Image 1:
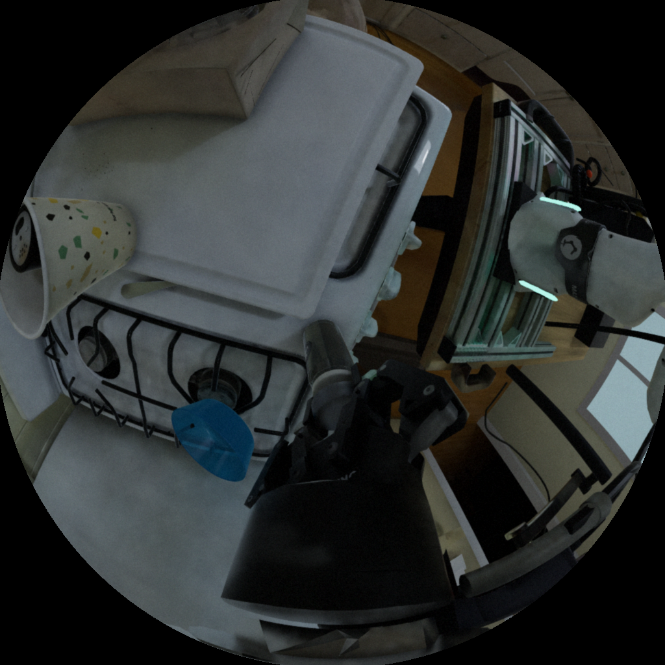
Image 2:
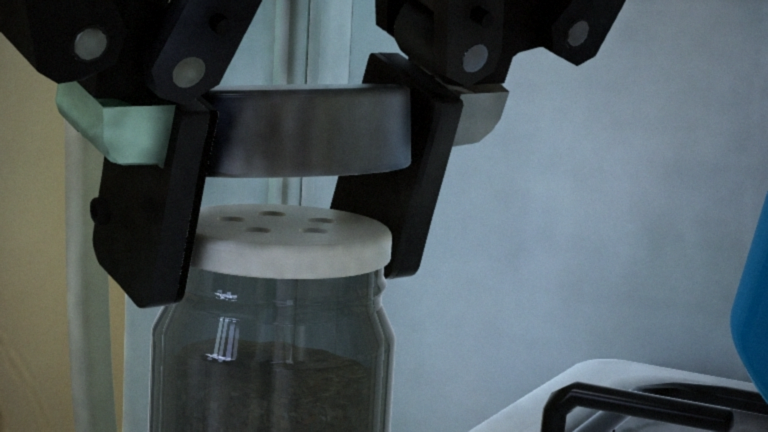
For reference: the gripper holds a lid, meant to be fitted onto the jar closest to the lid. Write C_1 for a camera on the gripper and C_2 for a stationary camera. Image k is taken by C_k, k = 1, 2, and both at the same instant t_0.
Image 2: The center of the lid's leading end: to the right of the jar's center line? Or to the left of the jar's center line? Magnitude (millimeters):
Right, 0.5 mm
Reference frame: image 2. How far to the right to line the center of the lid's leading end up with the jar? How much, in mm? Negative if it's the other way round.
-0.5
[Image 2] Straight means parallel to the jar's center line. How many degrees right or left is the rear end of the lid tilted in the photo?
4° left.
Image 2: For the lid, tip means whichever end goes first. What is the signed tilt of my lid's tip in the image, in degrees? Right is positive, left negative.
4°
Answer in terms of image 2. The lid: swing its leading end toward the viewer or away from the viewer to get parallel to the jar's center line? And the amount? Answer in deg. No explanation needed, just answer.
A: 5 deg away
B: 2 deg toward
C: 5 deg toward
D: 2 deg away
A
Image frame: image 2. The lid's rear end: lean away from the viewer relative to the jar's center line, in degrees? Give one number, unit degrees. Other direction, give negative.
5
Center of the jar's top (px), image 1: x=337, y=392
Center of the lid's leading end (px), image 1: x=338, y=400
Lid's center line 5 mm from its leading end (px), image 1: x=340, y=405
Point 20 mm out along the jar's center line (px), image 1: x=342, y=410
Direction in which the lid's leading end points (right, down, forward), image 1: [-0.25, -0.53, 0.81]
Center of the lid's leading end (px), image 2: x=284, y=168
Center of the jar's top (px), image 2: x=279, y=222
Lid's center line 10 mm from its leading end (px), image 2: x=283, y=110
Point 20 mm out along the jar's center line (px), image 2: x=284, y=107
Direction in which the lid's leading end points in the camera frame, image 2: [0.02, 0.99, 0.11]
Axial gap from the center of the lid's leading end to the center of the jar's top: 9.5 mm
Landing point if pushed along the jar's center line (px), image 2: x=282, y=222
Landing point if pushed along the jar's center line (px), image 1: x=336, y=392
